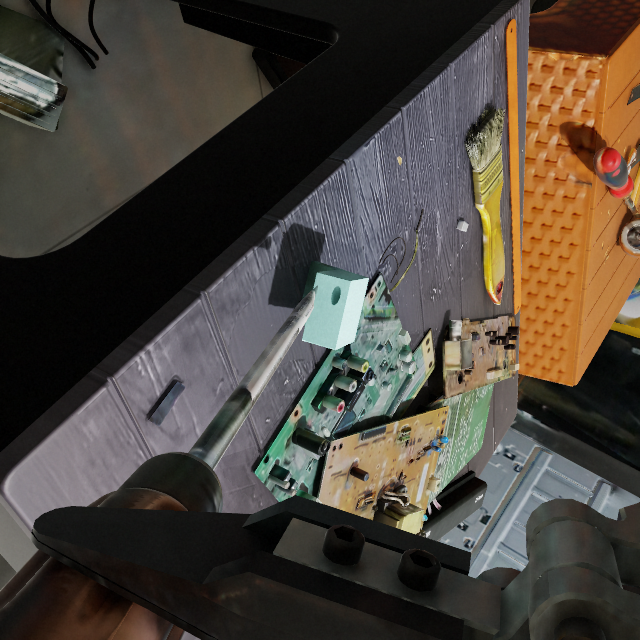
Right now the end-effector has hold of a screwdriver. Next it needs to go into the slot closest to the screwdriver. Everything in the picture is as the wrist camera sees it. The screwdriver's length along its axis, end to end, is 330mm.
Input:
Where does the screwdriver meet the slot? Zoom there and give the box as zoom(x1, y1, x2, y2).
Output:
zoom(270, 240, 370, 340)
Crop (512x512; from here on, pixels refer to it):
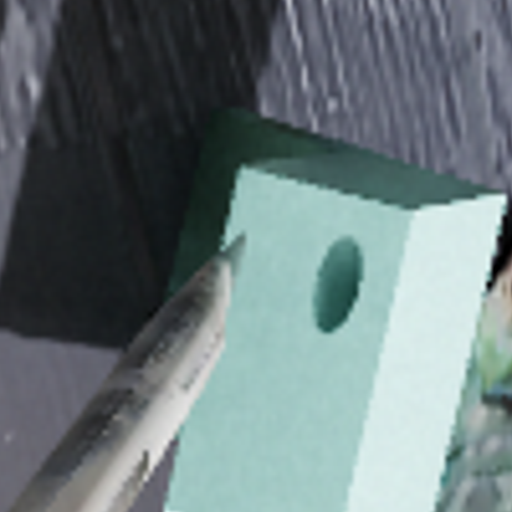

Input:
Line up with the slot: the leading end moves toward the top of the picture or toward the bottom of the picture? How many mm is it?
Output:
4.2 mm down

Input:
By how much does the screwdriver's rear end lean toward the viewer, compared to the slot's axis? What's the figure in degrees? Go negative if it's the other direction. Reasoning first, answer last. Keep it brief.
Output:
Leading end at (238, 261)
50 mm back along its center line: (159, 378)
If it were straight, that would be at (45, 299)
The difference has a component of 88.9 px toward the viewer
At about 11.36 px/mm, that's 88.9 / 11.36 = 7.8 mm
Its rear end leans asin(7.8 / 50) = 9° that way, so its leading end points away from the viewer
=> 9

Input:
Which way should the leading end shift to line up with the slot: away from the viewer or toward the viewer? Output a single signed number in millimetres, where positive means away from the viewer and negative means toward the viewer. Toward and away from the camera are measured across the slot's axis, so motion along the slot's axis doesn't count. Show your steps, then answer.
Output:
Leading end at (238, 261), slot at (337, 285)
Gap along the axis ≈ 10.6 mm
Pushed straight in, it lands at (272, 254)
Its miss has a component of 56.6 px away from the viewer
Scale that way ≈ 9.8 px/mm
Offset = 56.6 / 9.8 = 5.8 mm
=> -5.8

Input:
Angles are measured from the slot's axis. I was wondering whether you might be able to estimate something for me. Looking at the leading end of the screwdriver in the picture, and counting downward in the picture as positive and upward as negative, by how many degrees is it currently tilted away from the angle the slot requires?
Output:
-10°
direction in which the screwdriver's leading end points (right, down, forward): [0.13, -0.23, 0.97]
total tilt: 13°
